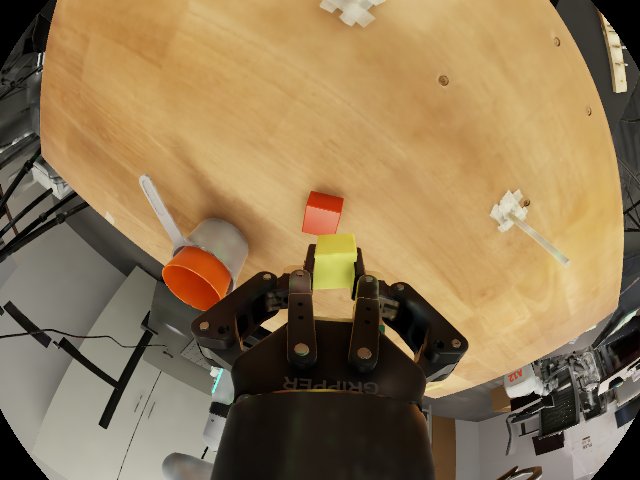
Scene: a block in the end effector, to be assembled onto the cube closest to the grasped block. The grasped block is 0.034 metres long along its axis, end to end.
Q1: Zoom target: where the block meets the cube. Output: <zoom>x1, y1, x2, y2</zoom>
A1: <zoom>260, 170, 400, 310</zoom>
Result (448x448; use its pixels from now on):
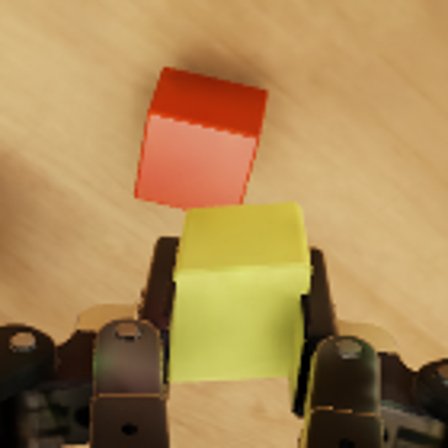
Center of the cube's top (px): [193, 169]
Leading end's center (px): [237, 255]
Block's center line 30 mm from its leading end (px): [235, 316]
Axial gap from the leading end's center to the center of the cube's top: 38 mm
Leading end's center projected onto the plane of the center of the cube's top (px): [252, 169]
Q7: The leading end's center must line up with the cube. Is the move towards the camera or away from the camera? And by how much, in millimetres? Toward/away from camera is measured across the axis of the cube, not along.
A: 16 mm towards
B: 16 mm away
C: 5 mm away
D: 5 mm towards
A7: C
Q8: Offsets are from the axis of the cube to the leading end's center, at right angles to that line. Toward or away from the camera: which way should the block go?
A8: Away from the camera
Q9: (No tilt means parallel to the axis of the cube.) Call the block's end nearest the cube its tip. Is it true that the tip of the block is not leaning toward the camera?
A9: Yes
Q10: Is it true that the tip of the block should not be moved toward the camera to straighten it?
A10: No
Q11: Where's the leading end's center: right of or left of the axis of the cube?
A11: Right
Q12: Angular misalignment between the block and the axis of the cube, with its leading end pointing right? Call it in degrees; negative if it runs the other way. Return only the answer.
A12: -3
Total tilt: 16 degrees
